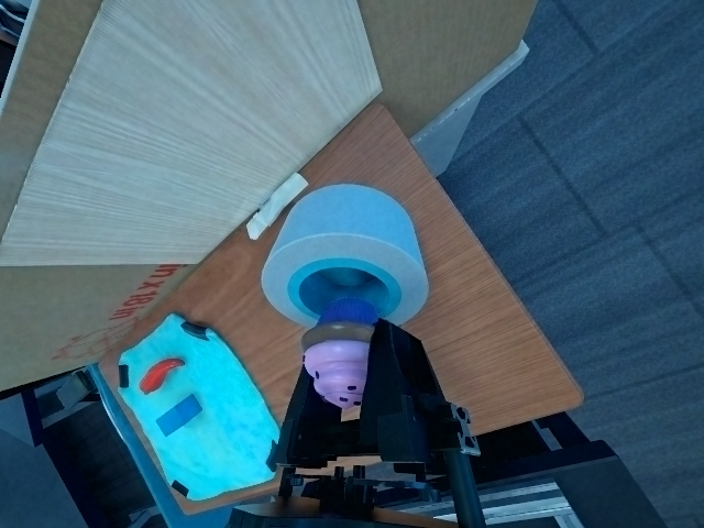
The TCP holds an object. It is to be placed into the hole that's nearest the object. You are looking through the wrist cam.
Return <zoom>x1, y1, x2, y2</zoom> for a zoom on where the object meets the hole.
<zoom>220, 220, 470, 470</zoom>
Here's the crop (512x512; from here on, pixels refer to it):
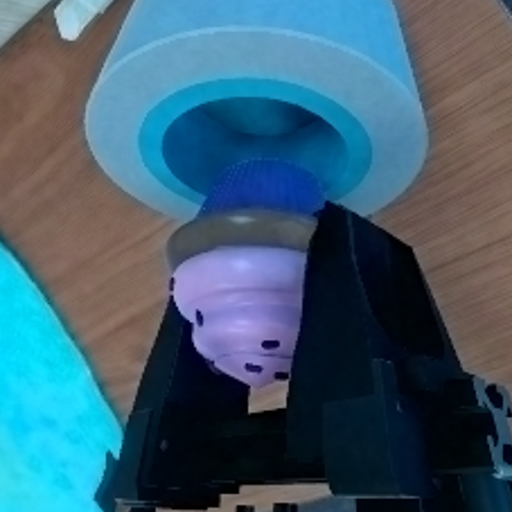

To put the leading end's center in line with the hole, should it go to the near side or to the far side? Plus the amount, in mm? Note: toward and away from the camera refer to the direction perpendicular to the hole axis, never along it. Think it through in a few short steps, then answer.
Leading end at [268, 186], hole at [255, 160]
Gap along the axis ≈ 1.6 mm
Pushed straight in, it lands at [268, 181]
Its miss has a component of 19.8 px to the far side
Scale that way ≈ 1.91 px/mm
Offset = 19.8 / 1.91 = 10.4 mm
Answer: near side, 10.4 mm

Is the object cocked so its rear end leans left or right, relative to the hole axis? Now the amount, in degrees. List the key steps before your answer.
Leading end at [268, 186]
50 mm back along its center line: [258, 385]
If it were straight, that would be at [257, 386]
The difference has a component of 0.8 px right
At about 4.6 px/mm, that's 0.8 / 4.6 = 0.2 mm
Its rear end leans asin(0.2 / 50) = 0° that way
Answer: 0°

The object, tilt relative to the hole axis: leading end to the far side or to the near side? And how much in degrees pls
far side, 1°

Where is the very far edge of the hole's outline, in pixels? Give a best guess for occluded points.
[253, 207]

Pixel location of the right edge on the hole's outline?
[348, 167]

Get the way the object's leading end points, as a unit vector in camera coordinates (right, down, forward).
[0.04, -0.70, 0.71]

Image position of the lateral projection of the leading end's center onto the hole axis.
[254, 165]
